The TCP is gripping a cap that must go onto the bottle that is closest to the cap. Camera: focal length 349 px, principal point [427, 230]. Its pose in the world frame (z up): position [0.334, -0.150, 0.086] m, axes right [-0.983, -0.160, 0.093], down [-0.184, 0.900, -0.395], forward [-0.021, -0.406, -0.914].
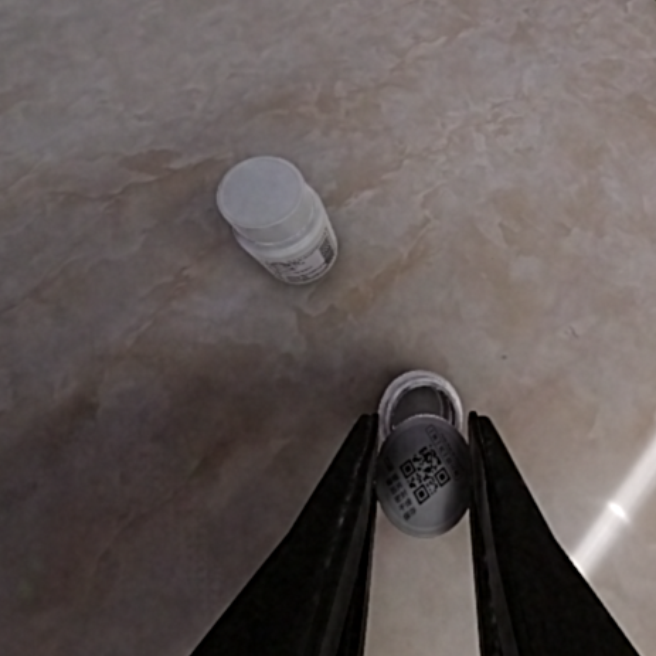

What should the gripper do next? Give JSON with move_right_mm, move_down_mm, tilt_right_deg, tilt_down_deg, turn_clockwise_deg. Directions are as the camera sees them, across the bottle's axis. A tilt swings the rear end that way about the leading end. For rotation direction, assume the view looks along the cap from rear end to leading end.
{"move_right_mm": 0.3, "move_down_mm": -11.1, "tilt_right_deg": 6, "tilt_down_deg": 6, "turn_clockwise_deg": 0}
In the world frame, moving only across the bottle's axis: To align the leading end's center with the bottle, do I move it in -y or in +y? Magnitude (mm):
11.0 mm -y
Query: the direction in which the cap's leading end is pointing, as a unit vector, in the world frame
[-0.11, 0.09, -0.99]
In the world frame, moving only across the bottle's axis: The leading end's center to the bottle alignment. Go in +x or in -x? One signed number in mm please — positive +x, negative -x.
1.5
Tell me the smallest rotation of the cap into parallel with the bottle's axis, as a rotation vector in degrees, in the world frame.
[-5, -7, 0]
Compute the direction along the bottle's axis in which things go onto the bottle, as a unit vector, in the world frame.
[0.00, 0.00, -1.00]
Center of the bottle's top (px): [425, 421]
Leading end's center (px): [425, 468]
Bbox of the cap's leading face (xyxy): [377, 414, 472, 529]
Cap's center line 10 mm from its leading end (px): [425, 472]
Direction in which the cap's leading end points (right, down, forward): [0.00, 0.50, 0.87]
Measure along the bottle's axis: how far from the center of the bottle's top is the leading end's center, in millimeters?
Unclear from nearly end-on: probably 0 to 12 mm. A look from the side would settle it.
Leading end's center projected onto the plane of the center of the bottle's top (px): [424, 464]
